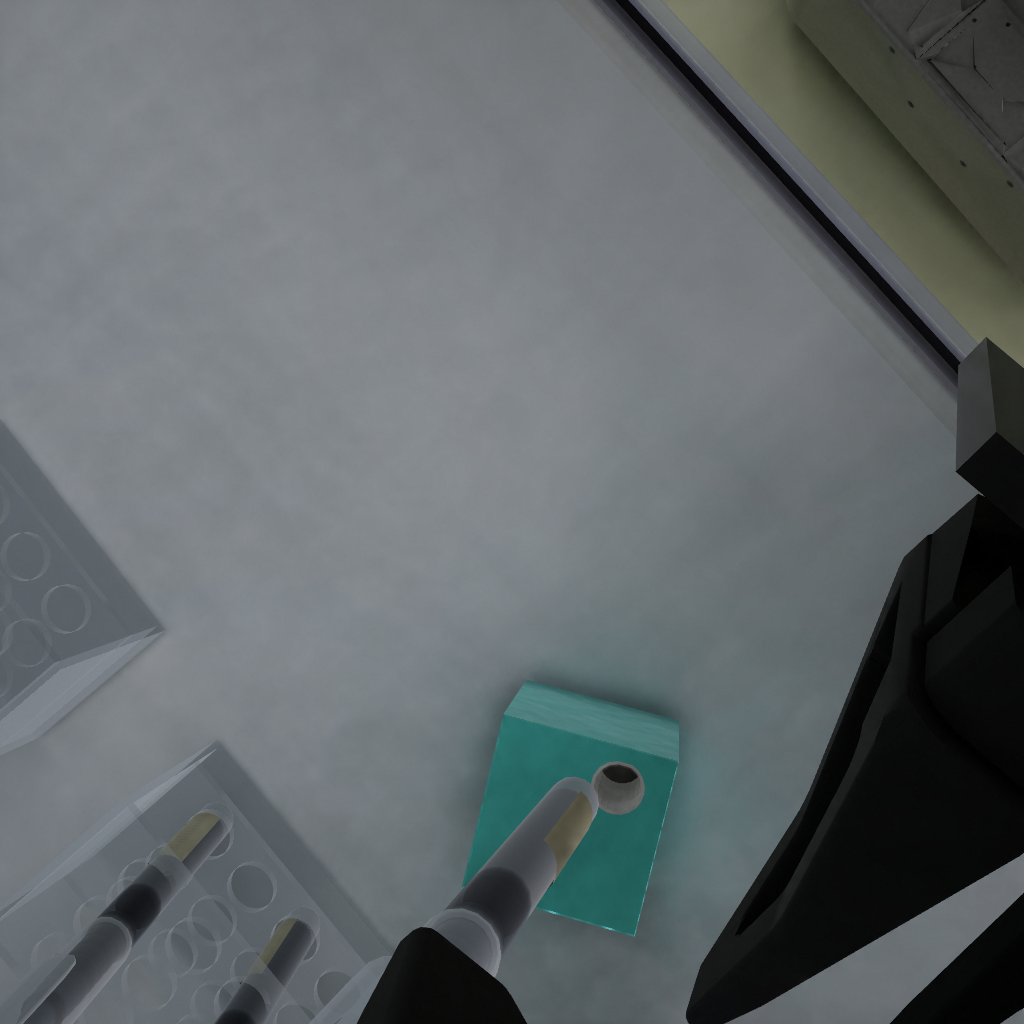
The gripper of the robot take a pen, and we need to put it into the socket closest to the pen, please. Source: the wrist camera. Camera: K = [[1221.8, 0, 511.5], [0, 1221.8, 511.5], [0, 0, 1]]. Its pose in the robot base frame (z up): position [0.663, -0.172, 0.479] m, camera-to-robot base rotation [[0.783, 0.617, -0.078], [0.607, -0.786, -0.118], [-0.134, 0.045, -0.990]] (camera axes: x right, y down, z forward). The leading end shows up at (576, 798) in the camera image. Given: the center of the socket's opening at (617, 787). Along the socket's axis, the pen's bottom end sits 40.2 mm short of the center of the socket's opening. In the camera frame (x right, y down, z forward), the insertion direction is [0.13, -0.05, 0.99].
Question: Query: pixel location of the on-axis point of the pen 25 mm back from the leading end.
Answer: (549, 833)
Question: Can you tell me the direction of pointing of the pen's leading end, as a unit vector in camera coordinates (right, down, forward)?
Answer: [0.23, -0.01, 0.97]
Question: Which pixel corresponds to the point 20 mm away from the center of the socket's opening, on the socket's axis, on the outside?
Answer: (612, 813)
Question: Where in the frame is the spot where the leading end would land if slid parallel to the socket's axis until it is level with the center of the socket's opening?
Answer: (591, 748)
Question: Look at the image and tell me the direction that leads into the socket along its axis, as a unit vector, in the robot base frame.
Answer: [0.00, 0.00, -1.00]
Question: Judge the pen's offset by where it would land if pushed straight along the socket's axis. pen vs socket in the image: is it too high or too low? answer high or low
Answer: high
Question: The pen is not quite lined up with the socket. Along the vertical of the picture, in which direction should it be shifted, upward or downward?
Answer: Downward
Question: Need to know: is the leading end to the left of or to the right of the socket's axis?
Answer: Left
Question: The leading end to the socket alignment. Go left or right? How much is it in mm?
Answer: 5.9 mm right
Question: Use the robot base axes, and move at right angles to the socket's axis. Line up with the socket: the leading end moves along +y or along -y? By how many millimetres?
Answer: 3.2 mm -y
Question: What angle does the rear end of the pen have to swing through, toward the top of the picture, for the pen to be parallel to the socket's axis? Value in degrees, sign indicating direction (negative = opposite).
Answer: -2
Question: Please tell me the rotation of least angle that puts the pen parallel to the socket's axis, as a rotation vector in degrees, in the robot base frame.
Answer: [-2, 6, 0]
